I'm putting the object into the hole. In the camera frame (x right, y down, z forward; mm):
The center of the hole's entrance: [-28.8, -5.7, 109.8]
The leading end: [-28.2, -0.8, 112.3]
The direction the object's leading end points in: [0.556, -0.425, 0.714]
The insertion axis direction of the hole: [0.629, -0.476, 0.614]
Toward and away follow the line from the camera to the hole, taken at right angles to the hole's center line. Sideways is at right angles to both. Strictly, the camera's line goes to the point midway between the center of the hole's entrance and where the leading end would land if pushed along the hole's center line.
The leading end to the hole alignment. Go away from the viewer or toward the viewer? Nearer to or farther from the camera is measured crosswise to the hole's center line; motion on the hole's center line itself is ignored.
toward
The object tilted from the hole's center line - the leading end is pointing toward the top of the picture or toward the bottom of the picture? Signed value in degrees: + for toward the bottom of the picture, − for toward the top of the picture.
1
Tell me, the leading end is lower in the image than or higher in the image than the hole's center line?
lower
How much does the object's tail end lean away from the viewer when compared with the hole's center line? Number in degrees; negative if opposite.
-8
